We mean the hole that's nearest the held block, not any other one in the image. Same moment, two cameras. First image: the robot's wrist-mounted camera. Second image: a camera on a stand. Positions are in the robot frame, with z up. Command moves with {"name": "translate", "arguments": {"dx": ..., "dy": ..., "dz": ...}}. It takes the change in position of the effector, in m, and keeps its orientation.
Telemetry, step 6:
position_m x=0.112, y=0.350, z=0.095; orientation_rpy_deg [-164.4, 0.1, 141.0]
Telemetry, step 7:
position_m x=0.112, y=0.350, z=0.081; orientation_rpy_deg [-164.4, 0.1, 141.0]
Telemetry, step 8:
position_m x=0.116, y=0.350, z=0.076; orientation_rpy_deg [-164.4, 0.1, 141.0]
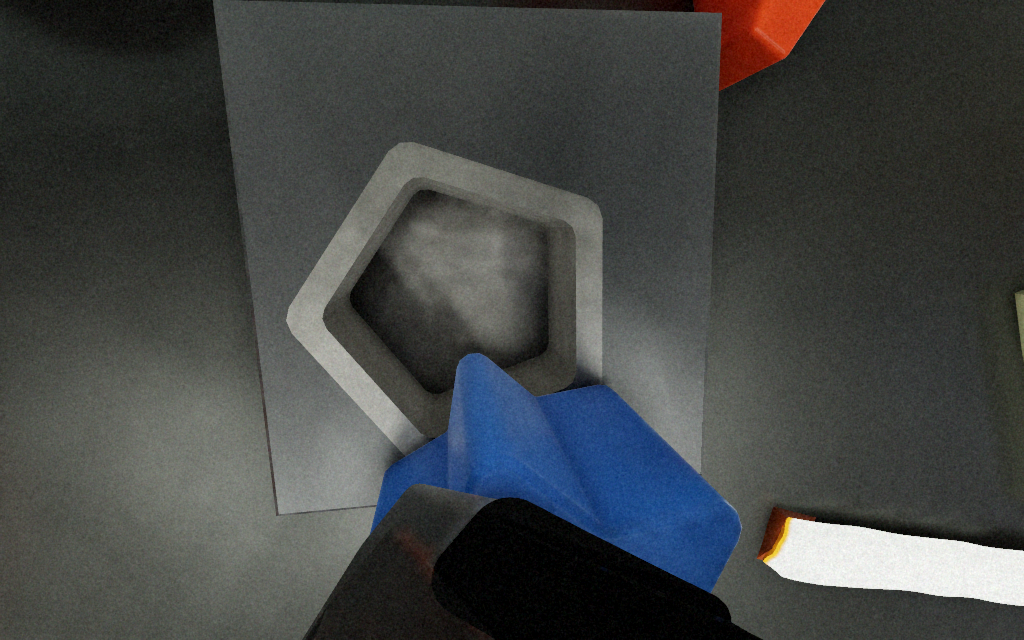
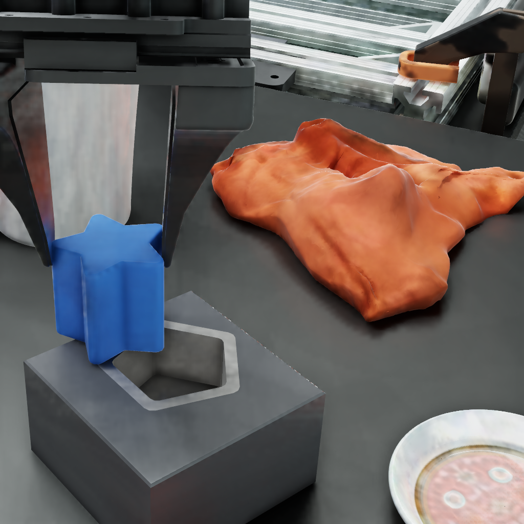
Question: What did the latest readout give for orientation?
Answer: [-164.4, 0.1, 141.0]

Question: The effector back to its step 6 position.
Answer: {"name": "translate", "arguments": {"dx": -0.004, "dy": 0.000, "dz": 0.019}}

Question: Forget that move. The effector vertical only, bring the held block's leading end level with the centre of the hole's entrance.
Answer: {"name": "translate", "arguments": {"dx": 0.000, "dy": 0.000, "dz": -0.001}}
